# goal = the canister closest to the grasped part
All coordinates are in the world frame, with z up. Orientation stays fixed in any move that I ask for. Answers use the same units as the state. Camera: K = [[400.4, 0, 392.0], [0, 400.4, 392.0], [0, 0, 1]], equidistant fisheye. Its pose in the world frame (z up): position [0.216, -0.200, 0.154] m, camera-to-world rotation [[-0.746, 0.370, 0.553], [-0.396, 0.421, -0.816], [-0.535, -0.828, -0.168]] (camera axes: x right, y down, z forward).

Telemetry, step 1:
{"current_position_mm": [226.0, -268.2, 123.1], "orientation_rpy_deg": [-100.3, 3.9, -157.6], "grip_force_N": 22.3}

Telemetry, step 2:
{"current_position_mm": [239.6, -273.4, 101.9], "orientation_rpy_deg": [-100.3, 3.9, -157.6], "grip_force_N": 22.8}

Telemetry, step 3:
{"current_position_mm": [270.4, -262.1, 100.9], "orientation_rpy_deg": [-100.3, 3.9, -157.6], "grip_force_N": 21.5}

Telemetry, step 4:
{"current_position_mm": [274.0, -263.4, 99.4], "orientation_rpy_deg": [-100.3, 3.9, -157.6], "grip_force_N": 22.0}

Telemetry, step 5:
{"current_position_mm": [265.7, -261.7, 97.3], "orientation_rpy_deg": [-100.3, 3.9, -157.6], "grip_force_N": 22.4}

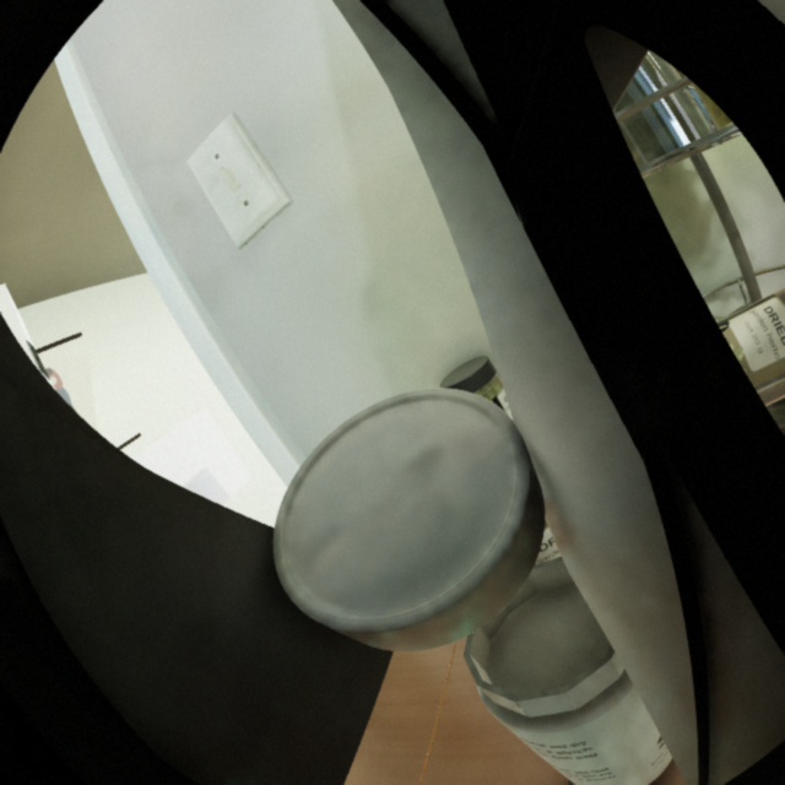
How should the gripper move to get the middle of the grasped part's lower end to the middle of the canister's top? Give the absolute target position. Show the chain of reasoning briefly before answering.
Now at [265.7, -261.7, 97.3]
Move by [-8.8, -3.0, -33.1]
x: 265.7 - 8.8 = 256.9
y: -261.7 - 3.0 = -264.7
z: 97.3 - 33.1 = 64.2
Answer: [256.9, -264.7, 64.2]
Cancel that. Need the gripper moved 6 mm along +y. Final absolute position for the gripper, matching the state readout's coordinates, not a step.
[265.7, -255.7, 97.3]
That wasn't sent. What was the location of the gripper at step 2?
[239.6, -273.4, 101.9]
